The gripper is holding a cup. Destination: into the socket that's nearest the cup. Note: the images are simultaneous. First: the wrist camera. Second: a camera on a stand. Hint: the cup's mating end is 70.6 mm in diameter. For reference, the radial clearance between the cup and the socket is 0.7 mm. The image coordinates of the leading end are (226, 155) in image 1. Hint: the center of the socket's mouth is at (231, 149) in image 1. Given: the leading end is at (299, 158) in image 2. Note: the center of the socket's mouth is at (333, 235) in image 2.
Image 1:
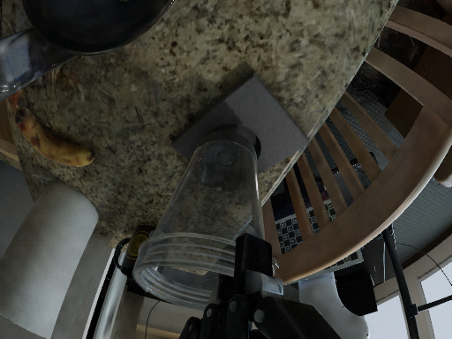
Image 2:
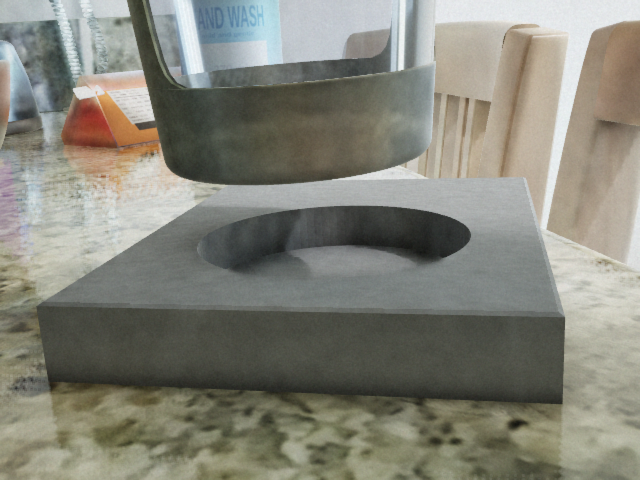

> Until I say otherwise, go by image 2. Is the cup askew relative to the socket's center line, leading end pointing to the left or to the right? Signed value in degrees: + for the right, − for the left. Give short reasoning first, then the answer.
Leading end at (299, 158)
30 mm back along its center line: (288, 39)
If it were straight, that would be at (291, 39)
The difference has a component of 3.0 px to the left
At about 3.98 px/mm, that's 3.0 / 3.98 = 0.8 mm
Its rear end leans asin(0.8 / 30) = 2° that way, so its leading end points to the right
Answer: 2
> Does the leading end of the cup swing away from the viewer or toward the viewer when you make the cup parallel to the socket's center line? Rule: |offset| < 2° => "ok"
ok
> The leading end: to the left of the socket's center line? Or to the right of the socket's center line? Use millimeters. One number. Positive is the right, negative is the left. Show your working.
Leading end at (299, 158), socket at (333, 235)
Gap along the axis ≈ 21.0 mm
Pushed straight in, it lands at (304, 235)
Its miss has a component of 29.0 px to the left
Scale that way ≈ 3.74 px/mm
Offset = 29.0 / 3.74 = 7.8 mm
Answer: -7.8
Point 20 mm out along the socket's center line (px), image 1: (230, 159)
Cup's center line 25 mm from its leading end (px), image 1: (223, 169)
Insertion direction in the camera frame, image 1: [0.08, -0.65, 0.76]
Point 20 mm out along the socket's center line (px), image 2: (329, 161)
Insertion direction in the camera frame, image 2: [0.06, 0.96, 0.26]
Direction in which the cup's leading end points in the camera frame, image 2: [0.08, 0.95, 0.29]
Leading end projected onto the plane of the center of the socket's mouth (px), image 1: (227, 145)
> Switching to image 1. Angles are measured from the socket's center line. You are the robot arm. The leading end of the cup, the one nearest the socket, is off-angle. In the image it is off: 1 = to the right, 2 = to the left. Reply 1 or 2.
1
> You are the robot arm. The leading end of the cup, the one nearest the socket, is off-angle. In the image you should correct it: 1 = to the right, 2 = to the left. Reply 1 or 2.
2
